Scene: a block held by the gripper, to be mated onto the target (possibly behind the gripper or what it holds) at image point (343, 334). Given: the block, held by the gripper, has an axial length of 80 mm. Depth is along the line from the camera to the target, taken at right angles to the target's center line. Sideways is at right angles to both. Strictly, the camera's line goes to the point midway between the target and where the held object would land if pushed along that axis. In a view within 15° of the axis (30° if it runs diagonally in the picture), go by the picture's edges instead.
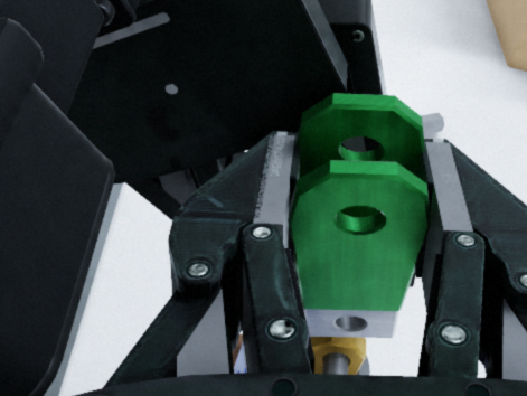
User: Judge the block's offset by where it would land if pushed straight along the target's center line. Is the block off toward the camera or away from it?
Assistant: toward
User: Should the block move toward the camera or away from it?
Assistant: away
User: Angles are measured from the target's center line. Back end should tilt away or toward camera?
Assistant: away
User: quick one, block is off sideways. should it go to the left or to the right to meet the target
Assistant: to the right
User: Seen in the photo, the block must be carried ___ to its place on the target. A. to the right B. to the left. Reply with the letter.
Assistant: A
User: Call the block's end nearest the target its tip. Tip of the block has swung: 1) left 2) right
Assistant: 2
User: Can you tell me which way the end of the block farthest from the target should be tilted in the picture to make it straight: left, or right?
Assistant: Right
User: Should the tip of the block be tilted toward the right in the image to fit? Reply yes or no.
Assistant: no
